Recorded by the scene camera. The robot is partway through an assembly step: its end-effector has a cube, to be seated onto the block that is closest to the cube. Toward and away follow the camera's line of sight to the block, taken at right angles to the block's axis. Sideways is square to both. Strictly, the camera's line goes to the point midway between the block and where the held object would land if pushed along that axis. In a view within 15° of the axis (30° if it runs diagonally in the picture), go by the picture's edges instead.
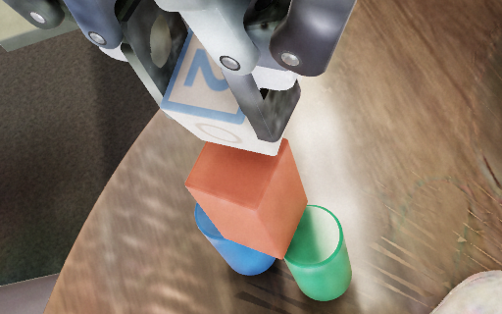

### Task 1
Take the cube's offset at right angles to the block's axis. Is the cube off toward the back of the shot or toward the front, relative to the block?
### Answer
Toward the back

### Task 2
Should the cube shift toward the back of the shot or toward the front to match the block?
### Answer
Toward the front

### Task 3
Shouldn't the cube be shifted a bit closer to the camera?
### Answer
Yes

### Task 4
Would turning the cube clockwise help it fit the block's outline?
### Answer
Yes.

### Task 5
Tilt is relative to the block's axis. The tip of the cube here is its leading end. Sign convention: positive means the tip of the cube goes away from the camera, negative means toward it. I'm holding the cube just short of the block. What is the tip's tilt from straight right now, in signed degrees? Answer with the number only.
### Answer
2.4

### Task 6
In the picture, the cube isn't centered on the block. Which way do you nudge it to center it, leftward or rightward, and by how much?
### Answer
Leftward, 13.0 mm

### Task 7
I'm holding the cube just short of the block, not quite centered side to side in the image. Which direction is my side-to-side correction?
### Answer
Leftward.

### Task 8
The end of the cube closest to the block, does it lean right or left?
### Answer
It leans right.
